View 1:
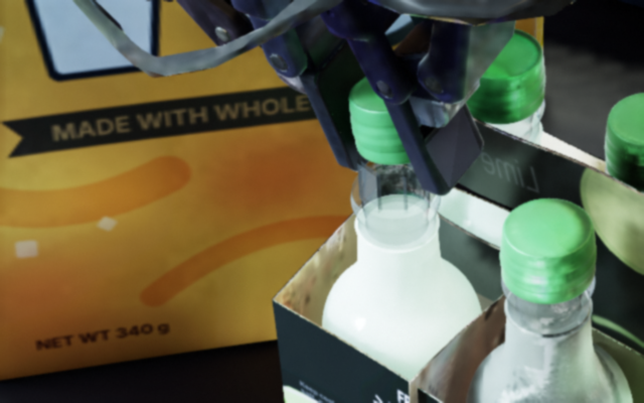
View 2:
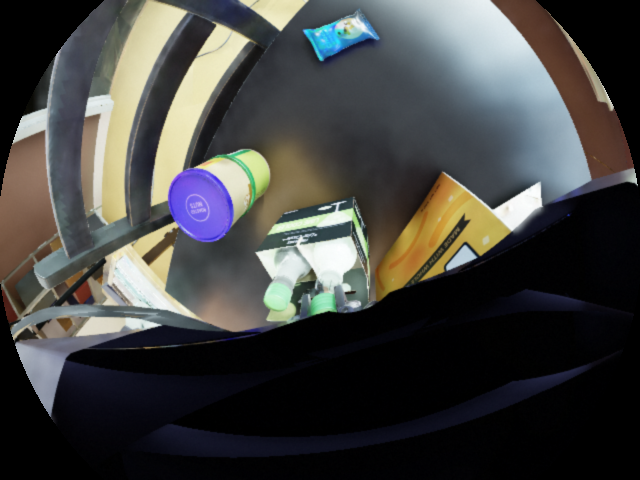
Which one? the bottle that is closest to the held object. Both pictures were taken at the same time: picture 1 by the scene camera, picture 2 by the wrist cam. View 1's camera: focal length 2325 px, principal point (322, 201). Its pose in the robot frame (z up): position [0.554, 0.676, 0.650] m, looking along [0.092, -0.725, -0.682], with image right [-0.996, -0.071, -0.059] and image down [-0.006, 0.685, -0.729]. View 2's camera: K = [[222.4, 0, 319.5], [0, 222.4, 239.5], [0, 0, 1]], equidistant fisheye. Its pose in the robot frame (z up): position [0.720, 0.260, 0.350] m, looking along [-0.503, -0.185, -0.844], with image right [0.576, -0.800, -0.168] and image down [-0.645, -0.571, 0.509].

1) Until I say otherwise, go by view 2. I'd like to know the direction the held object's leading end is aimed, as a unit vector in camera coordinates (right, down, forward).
[-0.05, -0.52, 0.86]

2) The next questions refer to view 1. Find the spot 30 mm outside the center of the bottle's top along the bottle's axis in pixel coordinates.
(389, 71)

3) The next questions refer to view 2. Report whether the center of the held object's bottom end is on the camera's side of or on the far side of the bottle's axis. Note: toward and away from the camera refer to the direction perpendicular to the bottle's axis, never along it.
far side

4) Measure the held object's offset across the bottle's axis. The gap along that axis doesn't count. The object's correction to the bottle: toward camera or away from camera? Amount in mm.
Toward camera, 2.7 mm.

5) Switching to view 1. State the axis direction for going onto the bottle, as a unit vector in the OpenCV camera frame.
[0.06, 0.73, 0.68]

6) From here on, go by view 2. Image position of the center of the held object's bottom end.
(325, 302)

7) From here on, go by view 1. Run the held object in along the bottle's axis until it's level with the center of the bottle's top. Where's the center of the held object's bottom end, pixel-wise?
(402, 150)

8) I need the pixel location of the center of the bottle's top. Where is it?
(393, 153)

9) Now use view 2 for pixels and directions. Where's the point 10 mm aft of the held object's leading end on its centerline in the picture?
(326, 310)

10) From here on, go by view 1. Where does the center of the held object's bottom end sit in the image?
(401, 142)

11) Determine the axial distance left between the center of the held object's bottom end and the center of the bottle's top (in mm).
3.0

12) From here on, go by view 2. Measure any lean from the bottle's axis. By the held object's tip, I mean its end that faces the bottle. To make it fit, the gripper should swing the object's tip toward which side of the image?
Right

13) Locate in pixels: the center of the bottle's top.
(326, 297)

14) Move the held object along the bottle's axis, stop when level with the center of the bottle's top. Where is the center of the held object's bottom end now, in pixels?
(325, 299)

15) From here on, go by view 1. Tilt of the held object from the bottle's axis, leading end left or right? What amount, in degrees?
6.4° right
